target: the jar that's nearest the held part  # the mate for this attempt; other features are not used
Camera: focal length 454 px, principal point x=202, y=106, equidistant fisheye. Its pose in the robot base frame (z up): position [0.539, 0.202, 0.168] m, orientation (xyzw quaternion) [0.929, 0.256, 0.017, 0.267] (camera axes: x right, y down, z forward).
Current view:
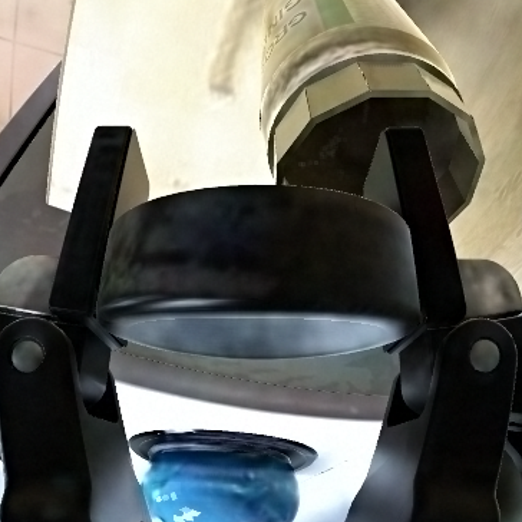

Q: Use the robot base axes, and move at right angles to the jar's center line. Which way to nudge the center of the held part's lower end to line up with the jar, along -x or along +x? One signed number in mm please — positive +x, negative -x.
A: +19.6

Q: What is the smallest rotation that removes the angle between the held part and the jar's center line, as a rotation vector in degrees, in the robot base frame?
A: [-17, -11, 0]

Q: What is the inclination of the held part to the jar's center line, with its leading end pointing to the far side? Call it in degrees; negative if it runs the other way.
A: -20

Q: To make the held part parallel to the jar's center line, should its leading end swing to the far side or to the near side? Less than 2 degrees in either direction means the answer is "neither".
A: Far side

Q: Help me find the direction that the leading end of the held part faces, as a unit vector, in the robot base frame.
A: [-0.19, 0.28, -0.94]

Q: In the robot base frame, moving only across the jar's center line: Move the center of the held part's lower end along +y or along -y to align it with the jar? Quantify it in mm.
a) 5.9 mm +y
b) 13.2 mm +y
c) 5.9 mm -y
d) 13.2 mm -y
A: b

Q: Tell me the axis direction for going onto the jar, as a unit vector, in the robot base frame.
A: [0.00, 0.00, -1.00]
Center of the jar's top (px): x=382, y=186
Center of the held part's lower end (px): x=259, y=251
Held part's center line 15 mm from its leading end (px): x=257, y=341
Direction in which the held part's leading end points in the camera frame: [0.07, -0.77, 0.63]
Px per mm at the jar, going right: 5.1
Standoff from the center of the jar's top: 15.6 mm
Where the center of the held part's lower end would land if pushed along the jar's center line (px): x=260, y=189
